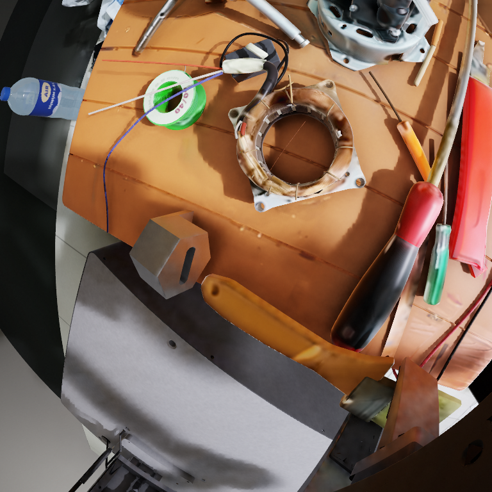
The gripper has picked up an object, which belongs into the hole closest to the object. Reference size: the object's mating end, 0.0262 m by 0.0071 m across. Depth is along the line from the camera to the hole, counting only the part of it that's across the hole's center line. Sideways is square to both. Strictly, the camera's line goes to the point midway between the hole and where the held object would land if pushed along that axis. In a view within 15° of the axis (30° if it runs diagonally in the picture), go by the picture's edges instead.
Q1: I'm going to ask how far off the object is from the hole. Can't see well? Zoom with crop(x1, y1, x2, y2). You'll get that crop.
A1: crop(170, 210, 360, 400)
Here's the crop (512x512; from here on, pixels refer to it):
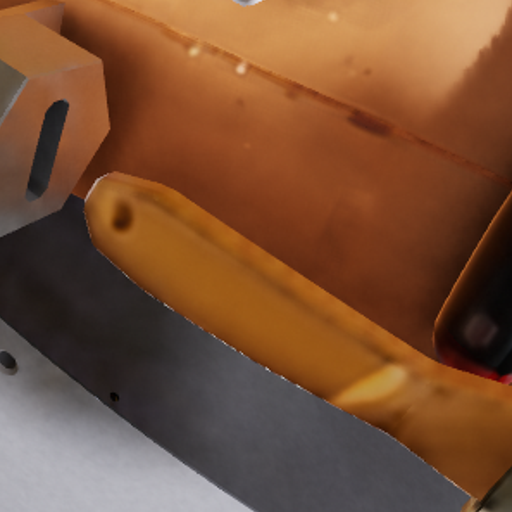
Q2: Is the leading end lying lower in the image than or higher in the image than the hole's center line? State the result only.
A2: lower
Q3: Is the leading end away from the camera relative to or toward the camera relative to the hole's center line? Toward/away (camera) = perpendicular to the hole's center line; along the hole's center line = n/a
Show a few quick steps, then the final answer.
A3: Leading end at [90, 193], hole at [46, 152]
Gap along the axis ≈ 8.7 mm
Pushed straight in, it lands at [63, 175]
Its miss has a component of 27.4 px away from the camera
Scale that way ≈ 2.1 px/mm
Offset = 27.4 / 2.1 = 13.0 mm
So: away
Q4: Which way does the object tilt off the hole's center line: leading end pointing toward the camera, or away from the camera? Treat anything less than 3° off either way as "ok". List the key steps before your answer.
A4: If it were straight, the object would be seen about 64° from end-on
It's seen about 65° from end-on
Its back end leans 65 - 64 = 1° away from the camera, so its leading end points toward the camera
So: ok
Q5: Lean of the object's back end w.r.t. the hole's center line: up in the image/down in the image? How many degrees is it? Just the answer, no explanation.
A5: down, 1°
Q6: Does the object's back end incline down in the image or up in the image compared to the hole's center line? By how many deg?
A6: down, 1°
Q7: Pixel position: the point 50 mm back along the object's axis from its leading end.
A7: [265, 312]
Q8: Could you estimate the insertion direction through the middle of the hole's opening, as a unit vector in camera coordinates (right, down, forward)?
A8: [-0.81, -0.46, 0.37]
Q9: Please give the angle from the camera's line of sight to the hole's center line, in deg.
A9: 59°
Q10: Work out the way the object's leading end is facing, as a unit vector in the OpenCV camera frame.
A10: [-0.80, -0.47, 0.37]
